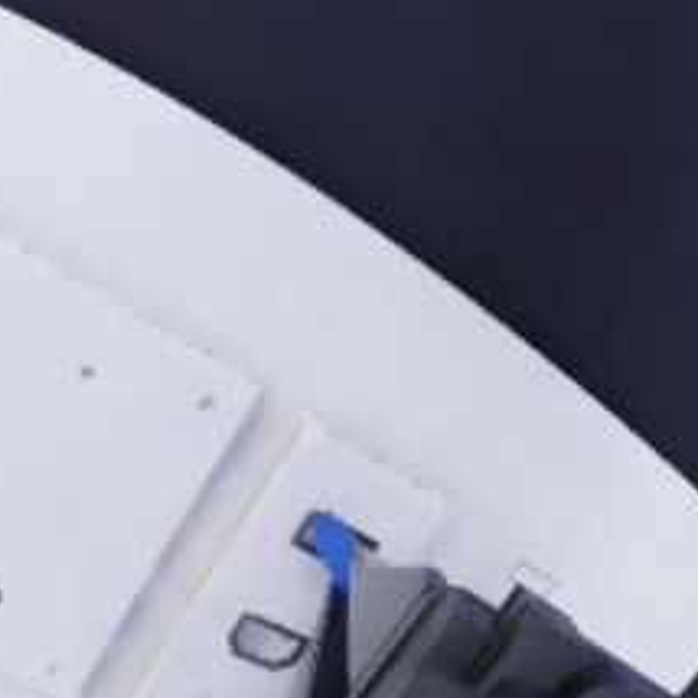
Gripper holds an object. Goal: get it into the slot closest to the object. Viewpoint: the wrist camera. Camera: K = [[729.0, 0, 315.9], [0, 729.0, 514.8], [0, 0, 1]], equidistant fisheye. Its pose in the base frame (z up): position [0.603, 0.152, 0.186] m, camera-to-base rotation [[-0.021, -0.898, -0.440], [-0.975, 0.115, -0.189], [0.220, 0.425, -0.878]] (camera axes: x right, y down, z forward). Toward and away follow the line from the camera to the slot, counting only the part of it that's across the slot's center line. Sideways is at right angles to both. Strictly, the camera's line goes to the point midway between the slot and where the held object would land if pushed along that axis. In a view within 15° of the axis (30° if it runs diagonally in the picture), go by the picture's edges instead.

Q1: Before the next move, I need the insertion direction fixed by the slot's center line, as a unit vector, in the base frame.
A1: [0.00, 0.00, -1.00]
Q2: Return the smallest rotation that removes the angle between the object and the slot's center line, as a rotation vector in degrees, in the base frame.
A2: [1, -1, 0]
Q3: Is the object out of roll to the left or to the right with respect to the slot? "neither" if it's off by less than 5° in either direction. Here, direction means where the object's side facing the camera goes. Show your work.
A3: Across its leading end, its midline runs from [326, 547] to [346, 535]
Matched to the slot, that would run from [329, 550] to [343, 531]
So it's rolled about 26° to the right
Answer: Right
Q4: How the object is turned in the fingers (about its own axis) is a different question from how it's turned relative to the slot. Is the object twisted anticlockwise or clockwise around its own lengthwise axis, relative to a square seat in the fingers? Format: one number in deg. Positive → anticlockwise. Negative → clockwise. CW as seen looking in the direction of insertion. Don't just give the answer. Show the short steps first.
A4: Across its leading end, its midline runs from [326, 547] to [346, 535]
Square in the fingers, that would run from [330, 551] to [343, 531]
So it's rolled about 28° clockwise
Answer: -28
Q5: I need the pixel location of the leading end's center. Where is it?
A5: [336, 541]
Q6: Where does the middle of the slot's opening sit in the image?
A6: [335, 543]
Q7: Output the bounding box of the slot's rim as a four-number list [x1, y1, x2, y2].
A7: [299, 517, 370, 568]
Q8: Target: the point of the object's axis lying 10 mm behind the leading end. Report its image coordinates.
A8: [345, 558]
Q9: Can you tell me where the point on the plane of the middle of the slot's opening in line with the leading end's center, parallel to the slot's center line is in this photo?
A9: [332, 533]
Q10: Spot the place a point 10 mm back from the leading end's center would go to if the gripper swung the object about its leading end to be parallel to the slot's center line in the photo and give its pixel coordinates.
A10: [346, 559]
